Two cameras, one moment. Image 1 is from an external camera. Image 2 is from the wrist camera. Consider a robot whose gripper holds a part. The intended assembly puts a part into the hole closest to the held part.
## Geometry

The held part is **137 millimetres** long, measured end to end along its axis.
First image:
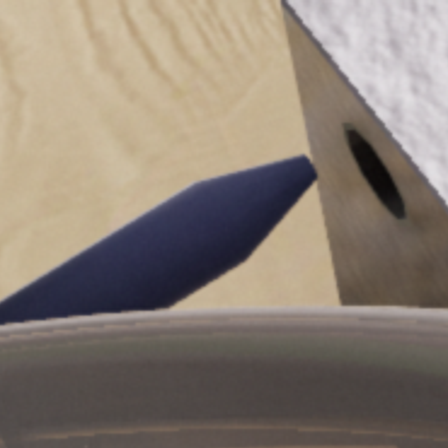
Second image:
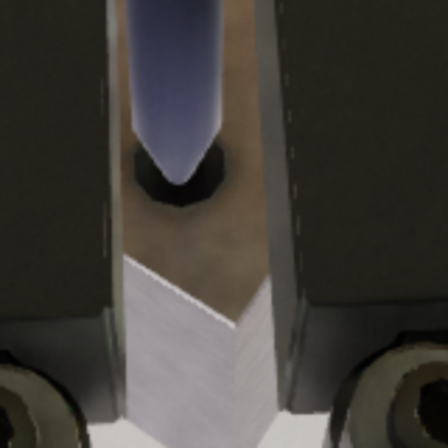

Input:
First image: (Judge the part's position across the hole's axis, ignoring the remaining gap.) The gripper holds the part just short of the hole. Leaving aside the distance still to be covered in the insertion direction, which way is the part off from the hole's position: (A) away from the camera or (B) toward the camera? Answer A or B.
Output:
B
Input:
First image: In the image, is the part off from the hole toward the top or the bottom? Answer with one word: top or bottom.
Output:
top
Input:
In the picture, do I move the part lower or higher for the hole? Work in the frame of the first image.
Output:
Move it lower in the picture.
